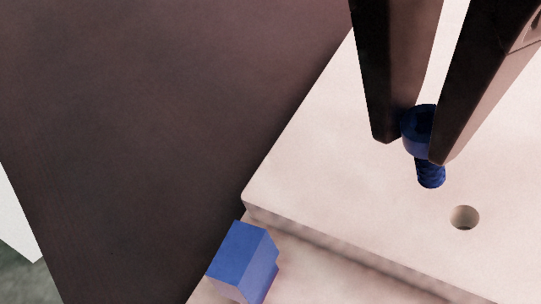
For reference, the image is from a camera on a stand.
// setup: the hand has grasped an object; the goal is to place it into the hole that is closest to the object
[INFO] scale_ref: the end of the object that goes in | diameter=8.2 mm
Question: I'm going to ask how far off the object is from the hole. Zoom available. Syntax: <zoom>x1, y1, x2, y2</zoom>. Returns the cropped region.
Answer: <zoom>330, 110, 510, 290</zoom>
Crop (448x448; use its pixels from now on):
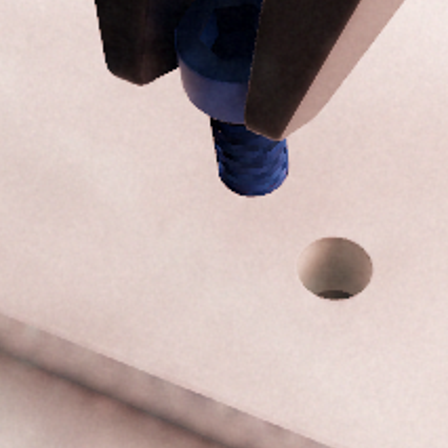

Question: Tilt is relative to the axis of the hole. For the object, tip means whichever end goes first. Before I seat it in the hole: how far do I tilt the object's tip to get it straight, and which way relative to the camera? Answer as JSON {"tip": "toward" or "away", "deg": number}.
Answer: {"tip": "toward", "deg": 3}

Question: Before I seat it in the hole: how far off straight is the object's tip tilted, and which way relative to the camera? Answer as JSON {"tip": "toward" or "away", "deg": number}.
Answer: {"tip": "away", "deg": 3}

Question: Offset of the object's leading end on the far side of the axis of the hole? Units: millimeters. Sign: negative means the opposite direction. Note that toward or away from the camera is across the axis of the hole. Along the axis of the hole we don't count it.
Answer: +2

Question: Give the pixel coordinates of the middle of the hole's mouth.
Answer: (334, 267)

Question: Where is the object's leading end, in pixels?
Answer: (253, 169)

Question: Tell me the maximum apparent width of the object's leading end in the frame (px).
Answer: 71

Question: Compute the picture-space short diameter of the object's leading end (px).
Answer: 59

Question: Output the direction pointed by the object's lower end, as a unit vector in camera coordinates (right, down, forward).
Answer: [0.27, 0.54, 0.79]

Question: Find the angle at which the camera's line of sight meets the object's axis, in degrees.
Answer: 31

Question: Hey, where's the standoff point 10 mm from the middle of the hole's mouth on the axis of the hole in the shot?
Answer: (333, 226)

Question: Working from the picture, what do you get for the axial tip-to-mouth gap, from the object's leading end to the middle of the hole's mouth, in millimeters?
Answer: 21

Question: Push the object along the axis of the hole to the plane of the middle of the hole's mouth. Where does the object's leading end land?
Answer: (261, 257)

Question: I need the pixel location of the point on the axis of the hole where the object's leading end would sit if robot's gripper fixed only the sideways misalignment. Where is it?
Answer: (333, 178)

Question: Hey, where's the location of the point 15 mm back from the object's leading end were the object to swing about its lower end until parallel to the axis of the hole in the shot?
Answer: (247, 94)
